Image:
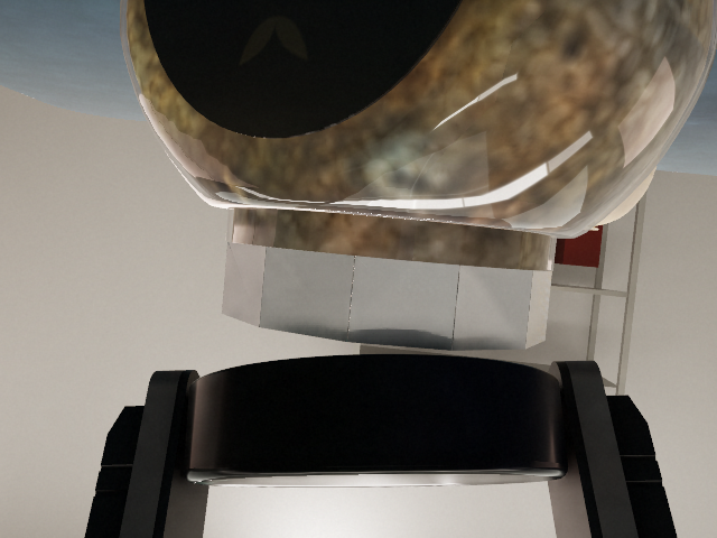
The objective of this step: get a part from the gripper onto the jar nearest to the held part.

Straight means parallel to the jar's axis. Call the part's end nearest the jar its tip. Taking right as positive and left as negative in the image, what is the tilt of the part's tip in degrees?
-7°
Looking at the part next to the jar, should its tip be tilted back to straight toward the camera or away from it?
Its tip should be tilted back toward the camera.
